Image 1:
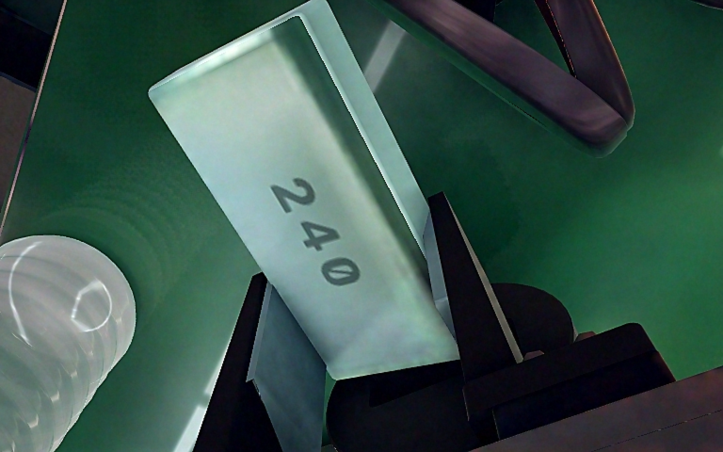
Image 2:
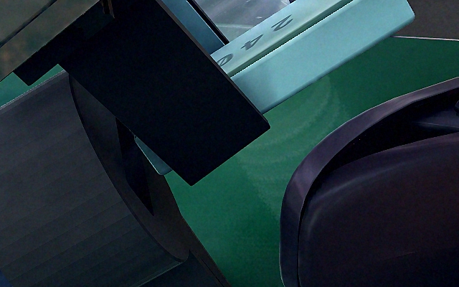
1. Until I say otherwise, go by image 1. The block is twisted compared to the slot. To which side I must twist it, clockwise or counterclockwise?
Counterclockwise
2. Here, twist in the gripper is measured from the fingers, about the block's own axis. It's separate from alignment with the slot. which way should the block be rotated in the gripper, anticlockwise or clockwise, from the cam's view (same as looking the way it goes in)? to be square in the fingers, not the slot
anticlockwise
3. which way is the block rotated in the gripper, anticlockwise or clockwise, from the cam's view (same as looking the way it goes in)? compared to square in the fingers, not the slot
clockwise
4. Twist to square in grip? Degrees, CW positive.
-15°
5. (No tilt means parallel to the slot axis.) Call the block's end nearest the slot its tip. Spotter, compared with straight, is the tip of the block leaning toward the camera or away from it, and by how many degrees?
Away from the camera, 4°
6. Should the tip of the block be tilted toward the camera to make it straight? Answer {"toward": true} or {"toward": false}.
{"toward": true}
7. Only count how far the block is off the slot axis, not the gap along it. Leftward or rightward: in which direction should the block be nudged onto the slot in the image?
Rightward
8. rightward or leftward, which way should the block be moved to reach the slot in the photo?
rightward
